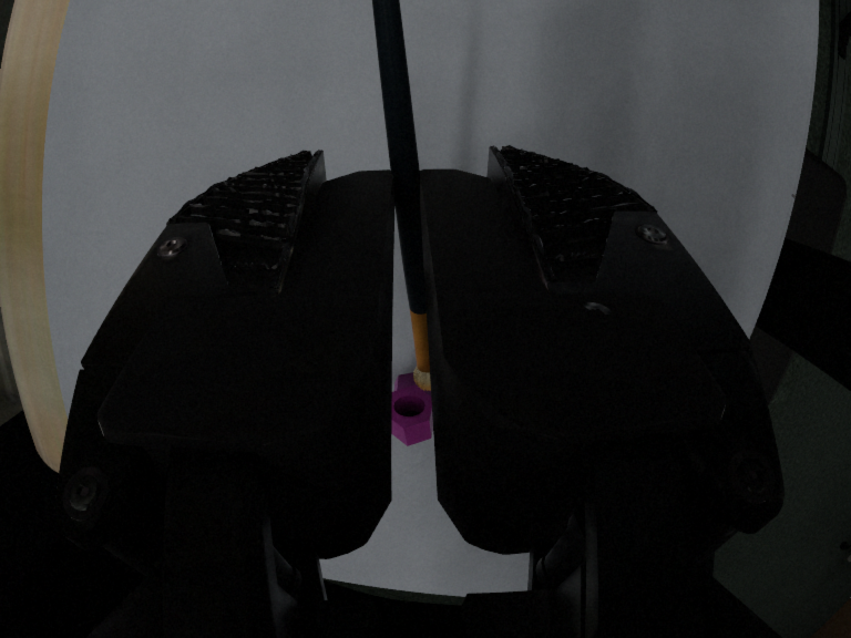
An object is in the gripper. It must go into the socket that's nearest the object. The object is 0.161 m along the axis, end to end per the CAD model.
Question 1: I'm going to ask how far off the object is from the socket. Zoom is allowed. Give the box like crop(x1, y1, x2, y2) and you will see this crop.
crop(360, 310, 510, 460)
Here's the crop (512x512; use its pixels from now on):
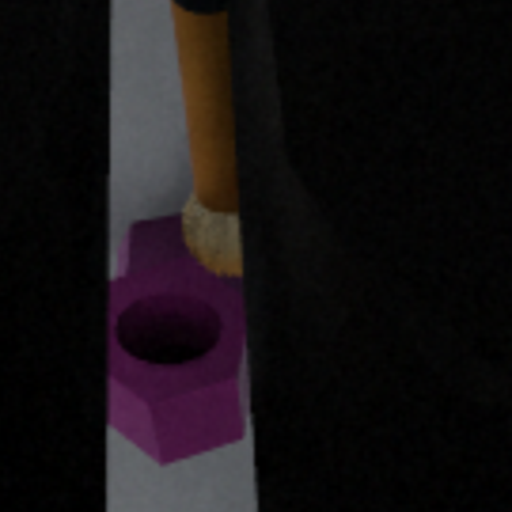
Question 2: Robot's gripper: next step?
Tilt the object's tail end 4° farther from the camera, pivoting on its leading end. Shift the object 10.0 mm left and 2.4 mm farther from the camera. Then slide it straight in.
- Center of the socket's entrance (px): (168, 328)
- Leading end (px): (237, 259)
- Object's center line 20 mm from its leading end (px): (227, 169)
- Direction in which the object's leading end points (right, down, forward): [0.07, 0.62, 0.78]
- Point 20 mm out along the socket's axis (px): (153, 244)
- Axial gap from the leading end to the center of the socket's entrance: 18.0 mm
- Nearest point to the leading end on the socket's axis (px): (155, 253)
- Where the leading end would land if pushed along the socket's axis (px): (245, 333)
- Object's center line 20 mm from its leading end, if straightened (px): (228, 160)
